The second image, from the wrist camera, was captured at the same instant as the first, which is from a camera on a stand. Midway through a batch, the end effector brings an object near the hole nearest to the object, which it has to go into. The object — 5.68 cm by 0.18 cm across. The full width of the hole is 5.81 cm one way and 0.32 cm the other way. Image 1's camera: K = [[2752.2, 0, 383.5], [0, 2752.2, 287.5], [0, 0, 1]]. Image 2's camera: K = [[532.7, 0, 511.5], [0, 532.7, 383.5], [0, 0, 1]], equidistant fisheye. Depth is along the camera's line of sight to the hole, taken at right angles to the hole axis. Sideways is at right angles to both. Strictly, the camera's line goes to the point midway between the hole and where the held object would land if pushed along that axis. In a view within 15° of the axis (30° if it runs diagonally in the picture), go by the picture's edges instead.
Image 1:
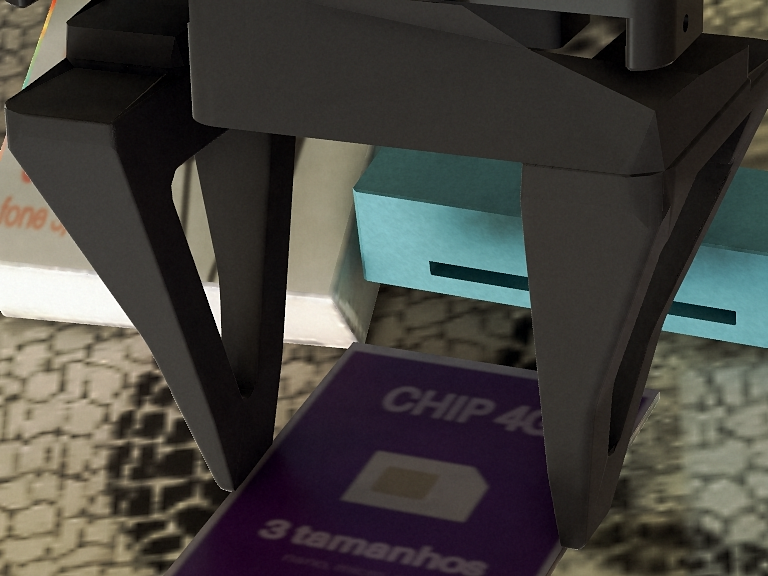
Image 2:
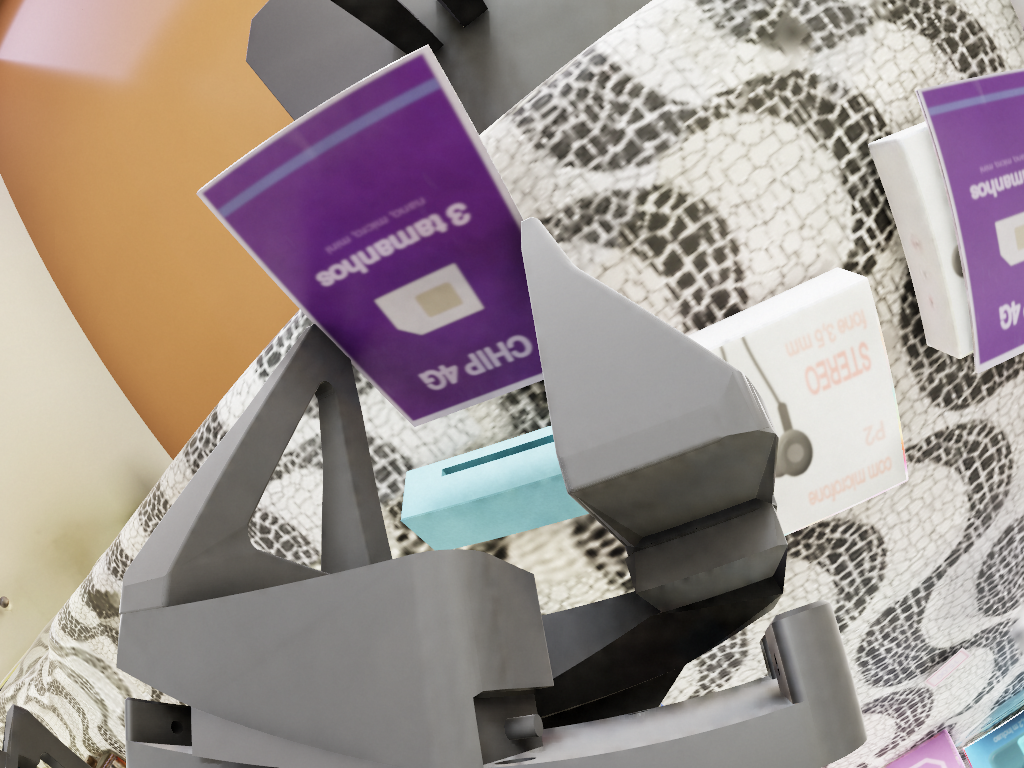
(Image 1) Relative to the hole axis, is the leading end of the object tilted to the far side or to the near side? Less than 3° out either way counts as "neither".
Far side
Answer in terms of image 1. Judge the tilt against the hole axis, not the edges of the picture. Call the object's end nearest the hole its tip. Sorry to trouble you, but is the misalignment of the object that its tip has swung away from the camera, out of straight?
Yes
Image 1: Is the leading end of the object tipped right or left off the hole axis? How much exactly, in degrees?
3° right
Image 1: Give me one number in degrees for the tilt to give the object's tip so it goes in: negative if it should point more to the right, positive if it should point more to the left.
+3°
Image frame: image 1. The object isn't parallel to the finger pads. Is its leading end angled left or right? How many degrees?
1° right
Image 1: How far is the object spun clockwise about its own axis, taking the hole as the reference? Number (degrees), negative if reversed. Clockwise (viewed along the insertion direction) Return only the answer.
-1
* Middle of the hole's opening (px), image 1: [579, 292]
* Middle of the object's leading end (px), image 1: [503, 369]
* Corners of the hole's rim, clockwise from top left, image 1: [429, 260], [735, 311], [736, 325], [430, 274]
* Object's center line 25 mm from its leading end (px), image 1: [449, 445]
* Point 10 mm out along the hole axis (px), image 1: [560, 325]
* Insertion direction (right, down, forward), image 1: [0.39, -0.57, 0.72]
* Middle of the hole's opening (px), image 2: [520, 448]
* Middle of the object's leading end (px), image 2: [499, 393]
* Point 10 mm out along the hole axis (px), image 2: [507, 429]
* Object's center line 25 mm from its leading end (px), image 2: [457, 337]
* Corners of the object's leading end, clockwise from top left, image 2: [414, 422], [592, 356], [593, 361], [414, 427]
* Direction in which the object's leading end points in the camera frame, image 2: [0.41, 0.58, 0.71]
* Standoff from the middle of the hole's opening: 26 mm
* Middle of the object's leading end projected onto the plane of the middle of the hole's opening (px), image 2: [534, 446]
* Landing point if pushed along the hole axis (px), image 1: [554, 284]
